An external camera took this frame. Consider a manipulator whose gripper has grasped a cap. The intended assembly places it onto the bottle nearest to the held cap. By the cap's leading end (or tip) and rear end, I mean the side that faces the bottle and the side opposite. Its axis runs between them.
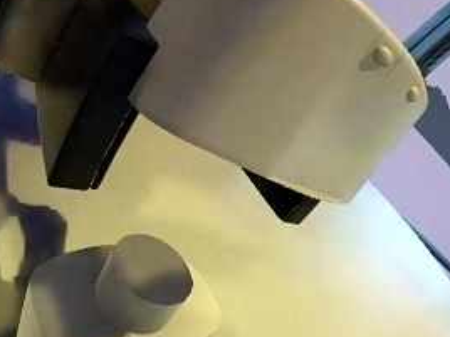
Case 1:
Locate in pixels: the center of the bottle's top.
(154, 267)

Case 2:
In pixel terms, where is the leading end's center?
(251, 143)

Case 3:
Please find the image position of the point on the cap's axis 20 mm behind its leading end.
(328, 39)

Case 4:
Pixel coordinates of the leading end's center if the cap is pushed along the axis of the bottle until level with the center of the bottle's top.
(154, 269)

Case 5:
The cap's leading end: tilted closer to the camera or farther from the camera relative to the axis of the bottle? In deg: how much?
Closer, 8.7°

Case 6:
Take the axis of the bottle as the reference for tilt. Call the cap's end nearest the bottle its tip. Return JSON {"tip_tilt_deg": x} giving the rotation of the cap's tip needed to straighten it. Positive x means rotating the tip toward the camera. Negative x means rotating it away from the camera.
{"tip_tilt_deg": -8.7}

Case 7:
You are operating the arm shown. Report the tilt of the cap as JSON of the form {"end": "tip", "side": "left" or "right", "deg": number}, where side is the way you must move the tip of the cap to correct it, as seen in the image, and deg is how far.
{"end": "tip", "side": "left", "deg": 6.5}

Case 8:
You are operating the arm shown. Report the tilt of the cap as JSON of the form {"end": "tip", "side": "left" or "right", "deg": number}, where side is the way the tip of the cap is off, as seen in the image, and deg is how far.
{"end": "tip", "side": "right", "deg": 6.5}

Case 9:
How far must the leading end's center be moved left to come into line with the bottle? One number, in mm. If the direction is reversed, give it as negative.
0.3
